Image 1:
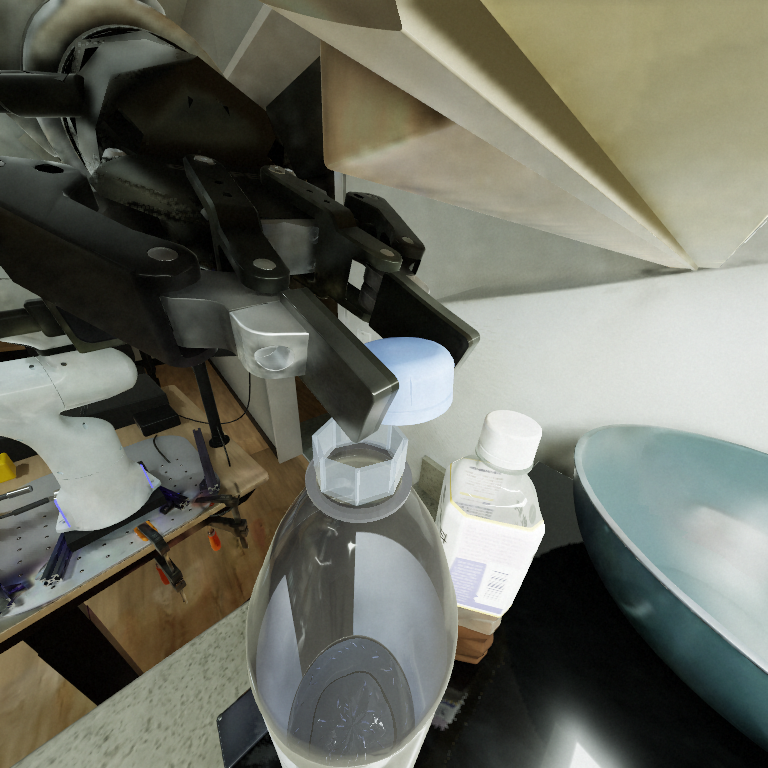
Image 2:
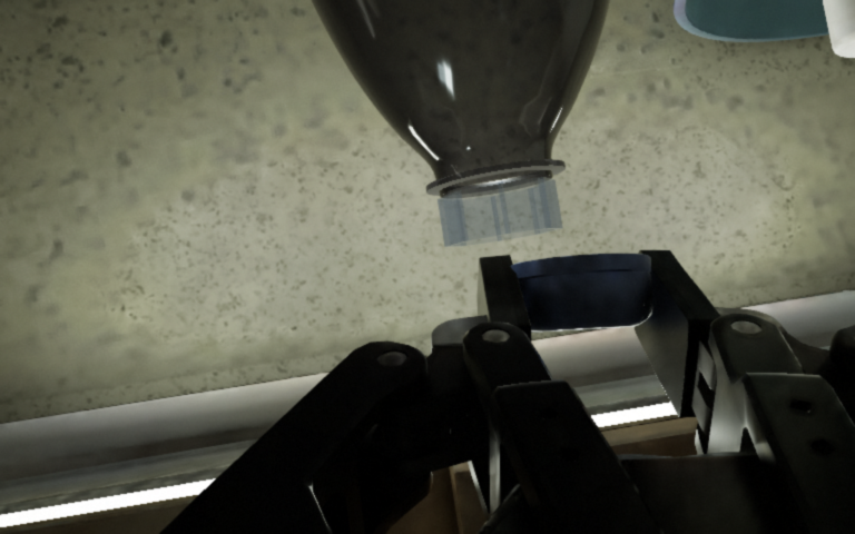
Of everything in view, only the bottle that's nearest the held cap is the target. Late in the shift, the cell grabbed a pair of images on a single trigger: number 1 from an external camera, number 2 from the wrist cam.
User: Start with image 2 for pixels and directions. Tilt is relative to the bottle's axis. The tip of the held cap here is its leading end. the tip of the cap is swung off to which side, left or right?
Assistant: right
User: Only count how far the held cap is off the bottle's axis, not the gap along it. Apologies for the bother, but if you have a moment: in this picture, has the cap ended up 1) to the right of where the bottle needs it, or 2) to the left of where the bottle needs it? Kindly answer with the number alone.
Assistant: 1
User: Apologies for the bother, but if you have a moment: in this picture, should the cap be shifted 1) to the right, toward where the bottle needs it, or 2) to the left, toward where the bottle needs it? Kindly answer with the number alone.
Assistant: 2
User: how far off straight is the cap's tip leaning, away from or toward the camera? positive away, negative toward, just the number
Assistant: +5°
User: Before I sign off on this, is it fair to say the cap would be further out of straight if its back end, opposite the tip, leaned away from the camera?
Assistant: No
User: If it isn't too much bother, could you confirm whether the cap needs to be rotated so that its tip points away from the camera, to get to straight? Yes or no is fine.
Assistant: No
